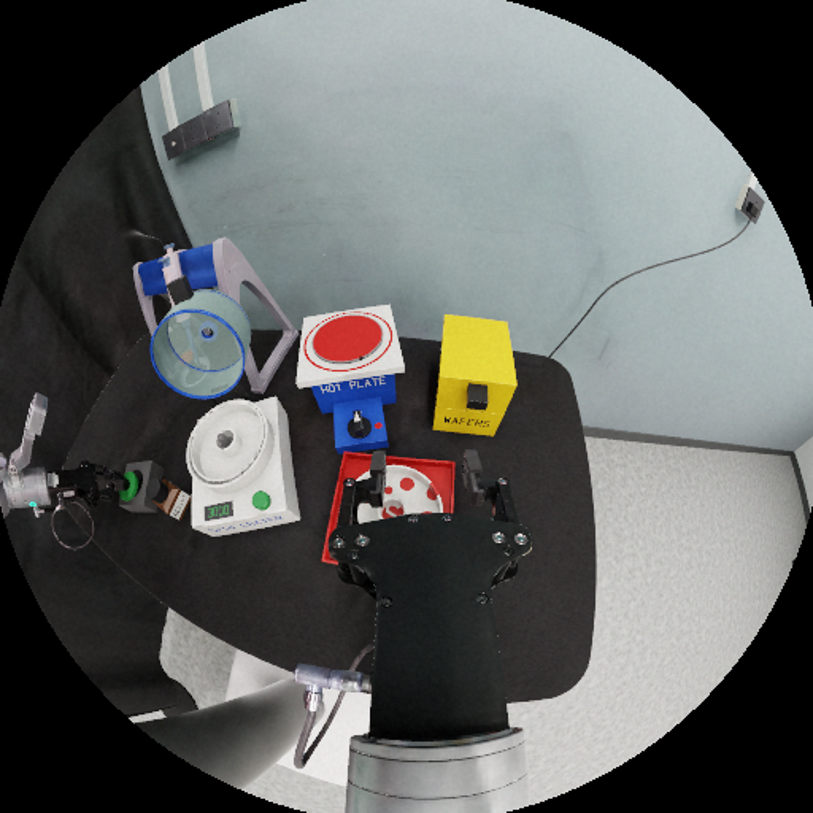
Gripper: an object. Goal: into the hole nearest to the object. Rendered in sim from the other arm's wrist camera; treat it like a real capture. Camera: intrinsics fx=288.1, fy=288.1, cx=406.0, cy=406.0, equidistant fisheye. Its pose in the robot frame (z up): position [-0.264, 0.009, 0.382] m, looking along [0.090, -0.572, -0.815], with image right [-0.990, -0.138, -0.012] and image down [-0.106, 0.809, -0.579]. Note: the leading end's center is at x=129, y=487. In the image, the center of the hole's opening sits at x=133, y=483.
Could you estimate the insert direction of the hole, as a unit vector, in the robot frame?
[0.00, 0.00, -1.00]
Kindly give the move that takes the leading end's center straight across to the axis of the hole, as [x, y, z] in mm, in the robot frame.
[-1.9, -9.6, 0.0]
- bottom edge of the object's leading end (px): x=124, y=500
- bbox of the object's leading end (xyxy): [121, 473, 138, 501]
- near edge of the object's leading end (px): x=136, y=491
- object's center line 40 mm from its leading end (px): x=114, y=477
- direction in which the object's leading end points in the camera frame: [0.01, 0.56, 0.83]
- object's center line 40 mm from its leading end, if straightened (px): x=114, y=477
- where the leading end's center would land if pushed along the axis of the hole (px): x=131, y=488
